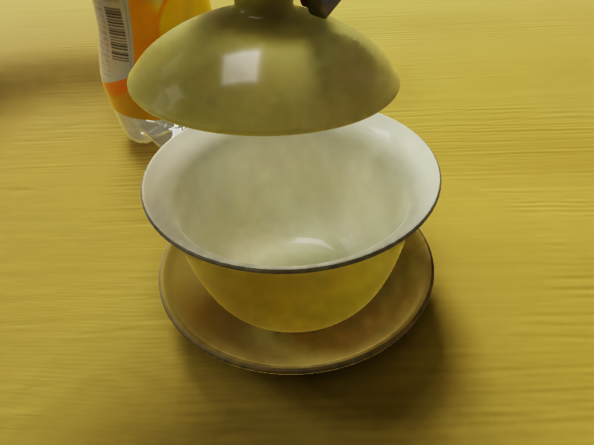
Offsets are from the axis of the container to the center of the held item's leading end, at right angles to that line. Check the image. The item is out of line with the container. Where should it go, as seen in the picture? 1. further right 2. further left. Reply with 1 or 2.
1
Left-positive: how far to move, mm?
-5 mm
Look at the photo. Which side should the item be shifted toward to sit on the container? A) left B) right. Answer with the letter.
B
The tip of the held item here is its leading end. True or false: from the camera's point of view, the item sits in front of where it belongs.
False
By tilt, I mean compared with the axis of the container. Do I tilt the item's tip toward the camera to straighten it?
No.
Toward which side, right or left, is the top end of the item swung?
right
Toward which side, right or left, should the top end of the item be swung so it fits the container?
left
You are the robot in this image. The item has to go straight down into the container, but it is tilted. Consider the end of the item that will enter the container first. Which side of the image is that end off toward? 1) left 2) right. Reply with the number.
1
